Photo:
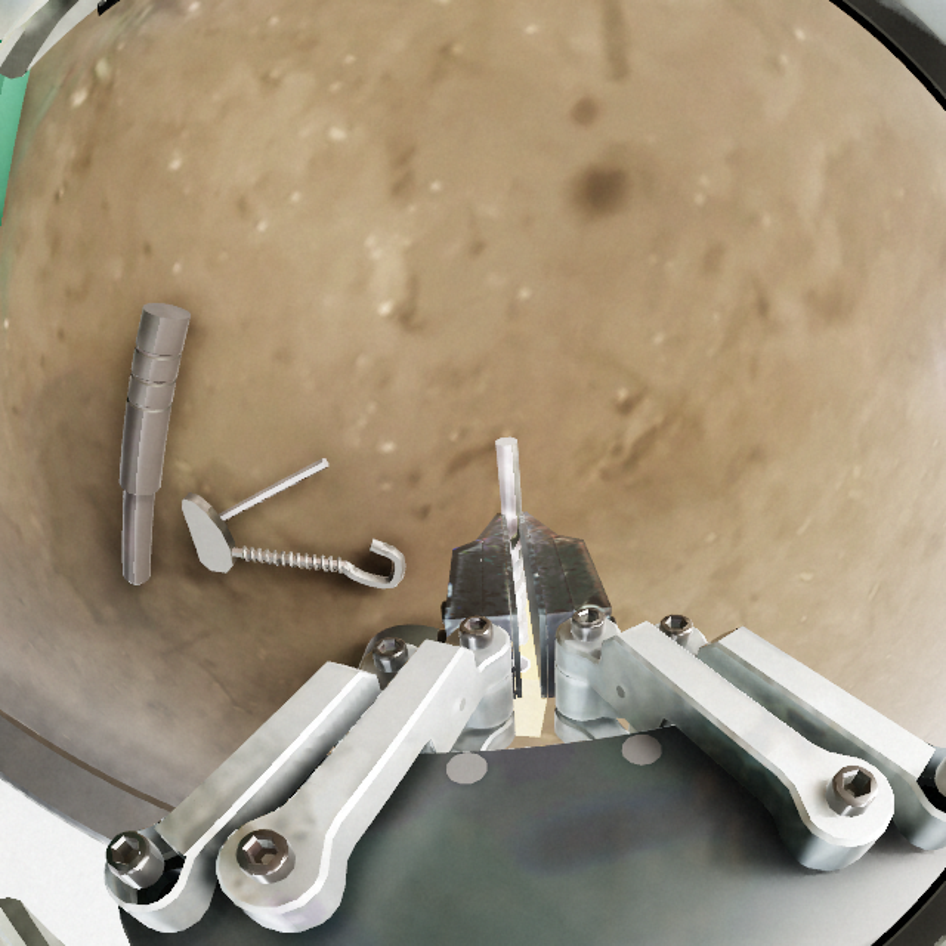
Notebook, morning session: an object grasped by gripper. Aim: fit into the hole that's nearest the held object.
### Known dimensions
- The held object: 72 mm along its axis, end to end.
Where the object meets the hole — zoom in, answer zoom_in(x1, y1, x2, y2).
zoom_in(450, 540, 630, 720)
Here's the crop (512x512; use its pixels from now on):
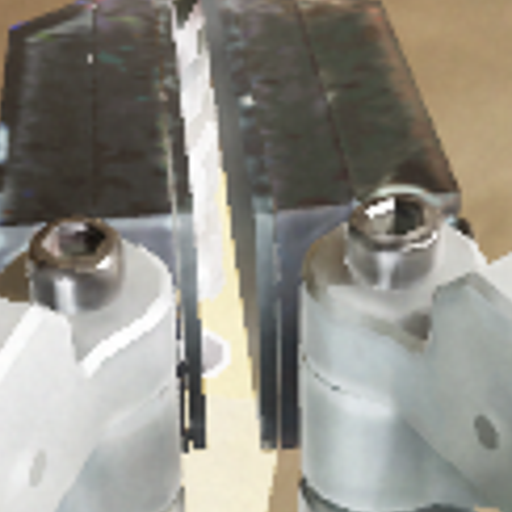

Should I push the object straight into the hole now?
Not yet. Tilt the object's tail end 6° right and 3° to the far side, pivoting on its leading end. Move the object 5 mm to the far side. Then slide it straight in.

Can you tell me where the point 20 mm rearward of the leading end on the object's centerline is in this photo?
[193, 159]

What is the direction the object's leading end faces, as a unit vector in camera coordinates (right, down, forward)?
[0.10, 0.89, 0.44]

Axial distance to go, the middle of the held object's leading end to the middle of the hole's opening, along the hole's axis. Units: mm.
18 mm

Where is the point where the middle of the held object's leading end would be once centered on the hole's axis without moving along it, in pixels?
[207, 255]

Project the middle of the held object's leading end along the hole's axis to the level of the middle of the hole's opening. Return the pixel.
[191, 381]

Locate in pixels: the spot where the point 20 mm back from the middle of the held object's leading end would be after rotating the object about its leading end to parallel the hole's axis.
[212, 154]
